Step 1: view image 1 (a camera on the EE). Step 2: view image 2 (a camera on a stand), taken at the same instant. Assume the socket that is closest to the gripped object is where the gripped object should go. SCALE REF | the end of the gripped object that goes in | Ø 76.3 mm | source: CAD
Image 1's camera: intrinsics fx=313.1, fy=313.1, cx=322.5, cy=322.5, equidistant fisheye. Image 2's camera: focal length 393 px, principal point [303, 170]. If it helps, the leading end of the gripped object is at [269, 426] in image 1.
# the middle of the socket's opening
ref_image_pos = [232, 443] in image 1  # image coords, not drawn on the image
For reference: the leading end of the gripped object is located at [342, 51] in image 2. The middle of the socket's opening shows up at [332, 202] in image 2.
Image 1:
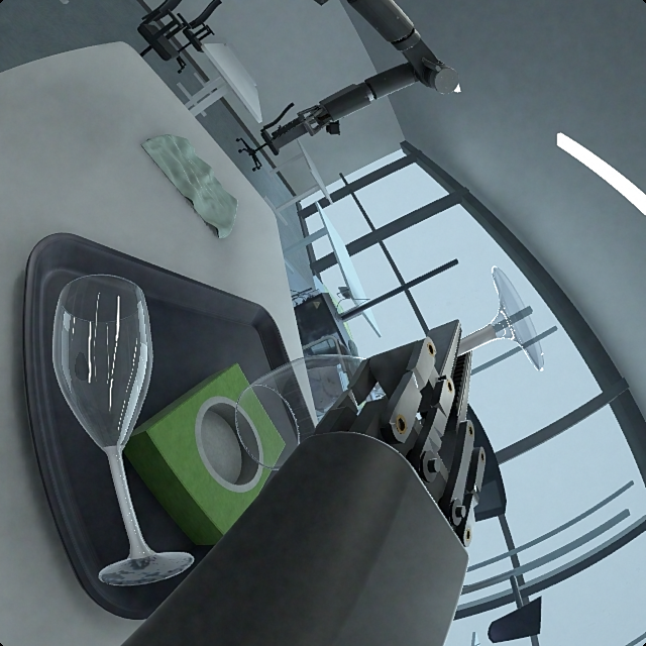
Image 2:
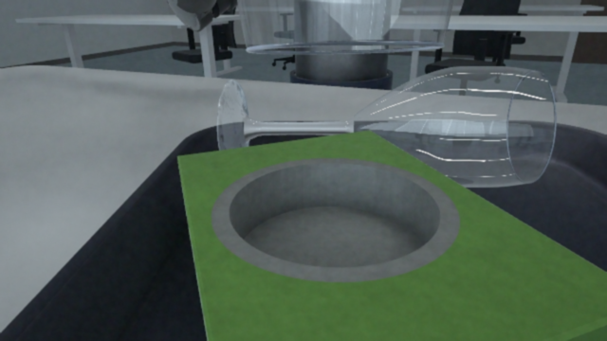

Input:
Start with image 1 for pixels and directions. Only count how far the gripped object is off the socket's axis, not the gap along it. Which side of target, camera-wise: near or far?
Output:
Near.

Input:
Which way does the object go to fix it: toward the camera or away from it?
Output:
Away from the camera, 17 mm.

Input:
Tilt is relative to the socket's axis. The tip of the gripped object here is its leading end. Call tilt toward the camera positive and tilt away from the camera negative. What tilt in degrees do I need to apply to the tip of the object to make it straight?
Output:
+9°

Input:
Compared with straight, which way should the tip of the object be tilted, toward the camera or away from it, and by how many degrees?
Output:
Toward the camera, 9°
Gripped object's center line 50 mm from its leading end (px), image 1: [320, 407]
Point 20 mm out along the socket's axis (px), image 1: [249, 437]
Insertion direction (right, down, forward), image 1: [-0.87, 0.42, 0.25]
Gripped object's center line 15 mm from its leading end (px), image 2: [343, 8]
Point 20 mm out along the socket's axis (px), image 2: [333, 155]
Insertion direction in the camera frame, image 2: [0.02, 0.91, 0.41]
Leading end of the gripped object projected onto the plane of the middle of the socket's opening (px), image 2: [339, 183]
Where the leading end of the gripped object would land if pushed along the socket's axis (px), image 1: [219, 443]
